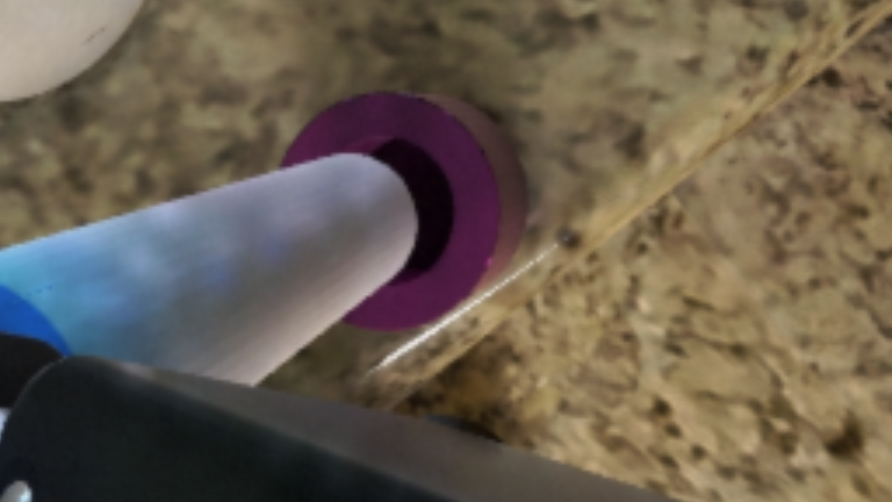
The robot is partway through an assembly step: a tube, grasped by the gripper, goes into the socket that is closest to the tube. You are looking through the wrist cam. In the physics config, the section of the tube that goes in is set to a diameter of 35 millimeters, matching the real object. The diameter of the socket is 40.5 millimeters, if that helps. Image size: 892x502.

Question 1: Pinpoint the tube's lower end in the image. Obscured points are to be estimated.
(351, 221)
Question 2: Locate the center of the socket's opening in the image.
(383, 210)
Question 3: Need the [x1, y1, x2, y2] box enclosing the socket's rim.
[313, 136, 454, 286]
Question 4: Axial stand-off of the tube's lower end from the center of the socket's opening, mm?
Hard to tell from this far: about 3 to 37 mm. A closer look would settle it.
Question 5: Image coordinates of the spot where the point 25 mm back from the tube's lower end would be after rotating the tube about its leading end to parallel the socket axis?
(317, 231)
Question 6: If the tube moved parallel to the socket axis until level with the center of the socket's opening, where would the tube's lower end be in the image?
(382, 212)
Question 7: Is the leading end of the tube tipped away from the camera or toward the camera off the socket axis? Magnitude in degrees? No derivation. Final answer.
Away, 2°
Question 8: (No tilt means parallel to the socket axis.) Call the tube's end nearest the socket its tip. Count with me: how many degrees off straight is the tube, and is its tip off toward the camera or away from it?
2 degrees, away from the camera.
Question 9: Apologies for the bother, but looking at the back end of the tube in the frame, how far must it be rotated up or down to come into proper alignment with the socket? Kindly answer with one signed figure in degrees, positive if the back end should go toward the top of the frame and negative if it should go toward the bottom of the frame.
+4°
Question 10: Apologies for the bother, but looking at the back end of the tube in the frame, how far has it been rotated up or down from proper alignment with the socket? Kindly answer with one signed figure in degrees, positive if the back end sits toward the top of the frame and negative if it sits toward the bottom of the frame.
-4°
